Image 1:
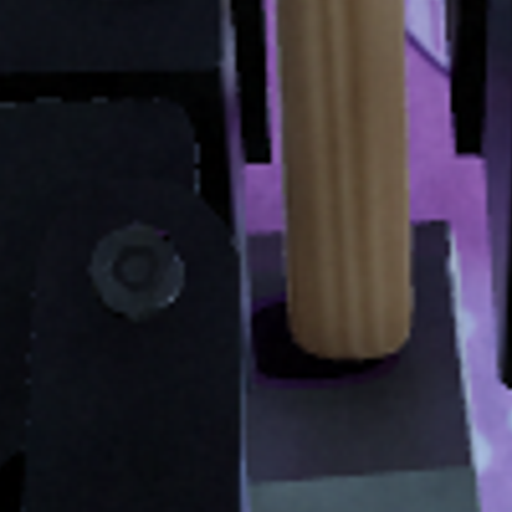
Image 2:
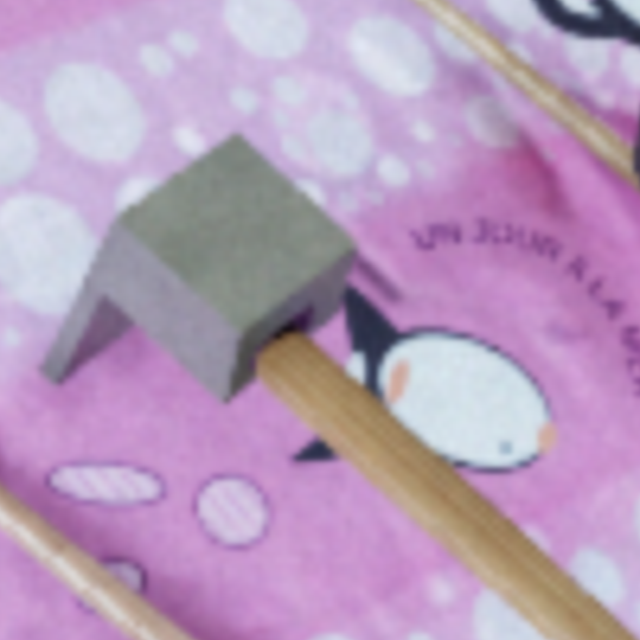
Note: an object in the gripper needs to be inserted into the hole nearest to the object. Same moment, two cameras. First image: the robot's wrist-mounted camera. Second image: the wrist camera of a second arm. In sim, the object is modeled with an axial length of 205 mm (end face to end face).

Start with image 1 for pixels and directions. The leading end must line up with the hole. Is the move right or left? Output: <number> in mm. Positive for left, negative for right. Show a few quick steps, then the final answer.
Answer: Leading end at (350, 334), hole at (316, 338)
Gap along the axis ≈ 0.5 mm
Pushed straight in, it lands at (351, 338)
Its miss has a component of 33.8 px right
Scale that way ≈ 11.78 px/mm
Offset = 33.8 / 11.78 = 2.9 mm
Final answer: 2.9
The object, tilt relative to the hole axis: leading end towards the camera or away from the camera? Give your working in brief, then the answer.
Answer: If it were straight, the object would be seen about 38° from end-on
It's seen about 32° from end-on
Its tail end leans 38 - 32 = 6° towards the camera, so its leading end points away from the camera
Final answer: Away
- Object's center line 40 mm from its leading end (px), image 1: (340, 24)
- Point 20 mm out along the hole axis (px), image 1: (294, 171)
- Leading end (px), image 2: (273, 348)
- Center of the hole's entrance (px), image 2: (283, 337)
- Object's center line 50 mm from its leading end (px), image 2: (481, 540)
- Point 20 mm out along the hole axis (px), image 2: (367, 414)
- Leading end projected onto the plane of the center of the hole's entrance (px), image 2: (271, 346)
